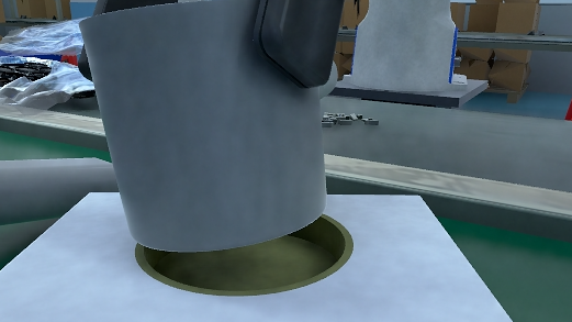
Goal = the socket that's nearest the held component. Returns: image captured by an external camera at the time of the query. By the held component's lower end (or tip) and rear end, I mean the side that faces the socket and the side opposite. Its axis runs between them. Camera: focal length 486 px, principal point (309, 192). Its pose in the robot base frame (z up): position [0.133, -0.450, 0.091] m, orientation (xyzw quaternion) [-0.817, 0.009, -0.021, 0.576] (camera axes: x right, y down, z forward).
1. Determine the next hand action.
Tilt the held component's rear end 6 degrees to the right and 5 degrees nearer to the camera, pivoting on its lower end. Move the held component 4 mm to the right. Then slide it straight in.
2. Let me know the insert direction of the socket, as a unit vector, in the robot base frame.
[0.00, 0.00, -1.00]
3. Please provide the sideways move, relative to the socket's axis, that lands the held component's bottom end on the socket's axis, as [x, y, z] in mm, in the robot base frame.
[4.3, 0.9, 0.0]
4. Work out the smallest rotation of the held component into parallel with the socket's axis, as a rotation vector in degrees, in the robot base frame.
[4, 7, 0]
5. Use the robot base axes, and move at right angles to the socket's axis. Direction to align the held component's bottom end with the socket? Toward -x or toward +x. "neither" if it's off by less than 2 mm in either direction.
+x
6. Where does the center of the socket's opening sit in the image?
(247, 239)
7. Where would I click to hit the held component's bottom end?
(231, 214)
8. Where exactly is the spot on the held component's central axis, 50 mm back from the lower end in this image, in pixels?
(203, 30)
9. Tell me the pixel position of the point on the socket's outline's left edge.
(145, 243)
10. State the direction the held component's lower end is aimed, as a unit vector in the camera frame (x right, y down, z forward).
[0.10, 0.96, 0.27]
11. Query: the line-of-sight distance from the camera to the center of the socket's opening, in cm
14.4 cm
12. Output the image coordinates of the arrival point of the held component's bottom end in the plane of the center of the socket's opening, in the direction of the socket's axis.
(232, 240)
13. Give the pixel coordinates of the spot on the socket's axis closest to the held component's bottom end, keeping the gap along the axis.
(246, 213)
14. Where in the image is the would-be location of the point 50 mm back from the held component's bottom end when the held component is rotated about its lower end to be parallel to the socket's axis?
(225, 29)
